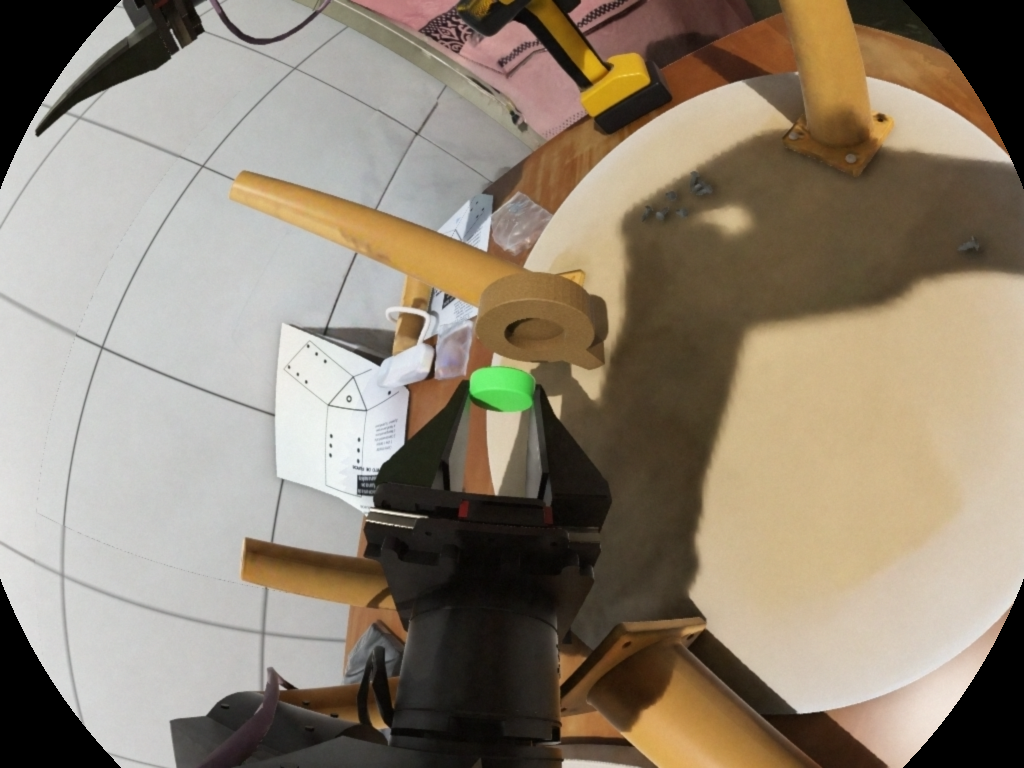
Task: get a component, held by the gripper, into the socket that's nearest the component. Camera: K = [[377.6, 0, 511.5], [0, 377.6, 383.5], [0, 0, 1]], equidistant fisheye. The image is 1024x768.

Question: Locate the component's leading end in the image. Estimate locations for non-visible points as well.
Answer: (503, 380)
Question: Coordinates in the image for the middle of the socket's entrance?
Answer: (535, 335)
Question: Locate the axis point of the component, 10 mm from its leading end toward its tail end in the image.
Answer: (501, 398)
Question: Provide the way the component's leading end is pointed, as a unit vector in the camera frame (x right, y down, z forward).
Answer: [0.06, -0.92, 0.39]
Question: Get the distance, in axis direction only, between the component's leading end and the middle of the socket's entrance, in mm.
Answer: 31 mm
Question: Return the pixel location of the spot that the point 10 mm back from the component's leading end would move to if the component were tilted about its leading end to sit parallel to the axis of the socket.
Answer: (501, 398)
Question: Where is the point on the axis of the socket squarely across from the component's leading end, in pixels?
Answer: (532, 386)
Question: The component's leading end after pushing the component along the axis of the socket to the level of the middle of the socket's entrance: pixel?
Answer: (507, 329)
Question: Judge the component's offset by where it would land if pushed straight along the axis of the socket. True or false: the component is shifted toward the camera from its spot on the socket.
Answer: True
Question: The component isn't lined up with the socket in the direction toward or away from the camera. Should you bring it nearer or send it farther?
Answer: Farther
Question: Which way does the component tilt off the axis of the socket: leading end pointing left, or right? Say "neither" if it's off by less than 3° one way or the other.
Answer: neither
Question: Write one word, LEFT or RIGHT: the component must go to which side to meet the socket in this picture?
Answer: RIGHT
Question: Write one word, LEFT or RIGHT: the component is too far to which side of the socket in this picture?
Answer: LEFT
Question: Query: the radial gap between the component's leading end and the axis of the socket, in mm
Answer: 16 mm
